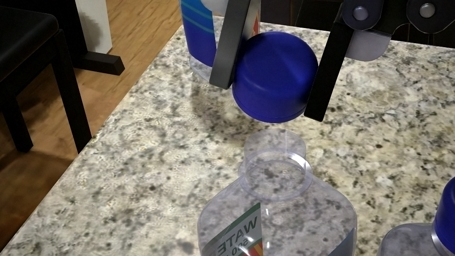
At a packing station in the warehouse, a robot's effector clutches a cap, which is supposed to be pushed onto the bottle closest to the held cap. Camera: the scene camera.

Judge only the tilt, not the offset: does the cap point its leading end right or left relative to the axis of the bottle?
left

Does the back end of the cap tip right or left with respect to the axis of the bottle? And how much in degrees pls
8° right

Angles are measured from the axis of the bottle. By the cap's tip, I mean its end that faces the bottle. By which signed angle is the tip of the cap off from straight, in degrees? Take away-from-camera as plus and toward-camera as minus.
+18°

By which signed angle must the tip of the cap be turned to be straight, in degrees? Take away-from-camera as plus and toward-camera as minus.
-18°

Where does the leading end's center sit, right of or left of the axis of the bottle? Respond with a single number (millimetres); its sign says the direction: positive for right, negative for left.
-1.1

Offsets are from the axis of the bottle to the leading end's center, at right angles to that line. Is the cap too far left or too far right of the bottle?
left

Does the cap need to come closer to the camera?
Yes.

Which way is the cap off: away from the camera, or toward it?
away

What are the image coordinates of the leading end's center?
x=271, y=89

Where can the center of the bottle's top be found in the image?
x=274, y=147

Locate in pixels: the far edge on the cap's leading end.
x=273, y=57

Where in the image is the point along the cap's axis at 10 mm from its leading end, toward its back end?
x=275, y=73

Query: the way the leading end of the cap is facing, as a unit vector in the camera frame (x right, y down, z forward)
[-0.07, 0.52, 0.85]

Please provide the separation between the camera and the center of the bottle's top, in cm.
24.4 cm

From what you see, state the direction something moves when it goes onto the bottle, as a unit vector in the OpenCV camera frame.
[0.06, 0.76, 0.65]

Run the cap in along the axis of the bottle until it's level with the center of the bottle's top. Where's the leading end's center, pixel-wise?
x=272, y=146

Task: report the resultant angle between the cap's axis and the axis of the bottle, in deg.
19
